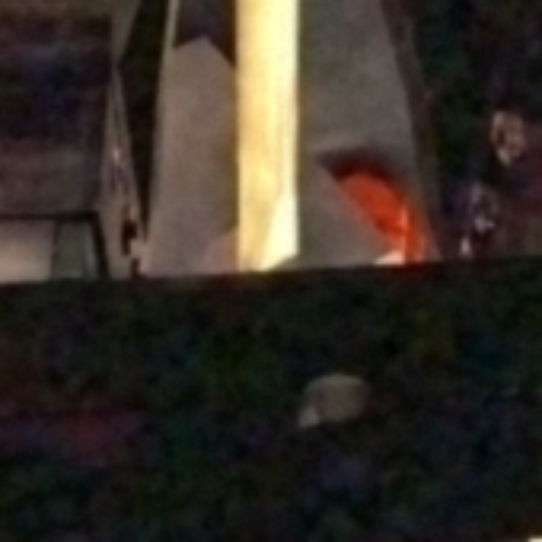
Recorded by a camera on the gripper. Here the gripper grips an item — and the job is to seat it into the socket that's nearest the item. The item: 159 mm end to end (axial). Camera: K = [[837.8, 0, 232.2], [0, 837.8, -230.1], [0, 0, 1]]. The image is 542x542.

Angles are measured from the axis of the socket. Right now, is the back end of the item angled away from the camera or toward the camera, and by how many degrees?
Away from the camera, 7 degrees
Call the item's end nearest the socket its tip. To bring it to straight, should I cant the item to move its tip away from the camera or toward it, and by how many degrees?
Tip away from the camera, 7°
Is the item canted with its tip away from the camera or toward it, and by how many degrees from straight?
Tip toward the camera, 7°
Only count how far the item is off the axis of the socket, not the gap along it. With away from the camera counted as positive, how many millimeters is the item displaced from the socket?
-3.0 mm
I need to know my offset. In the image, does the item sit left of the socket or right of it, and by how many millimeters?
Right of it, 5.3 mm
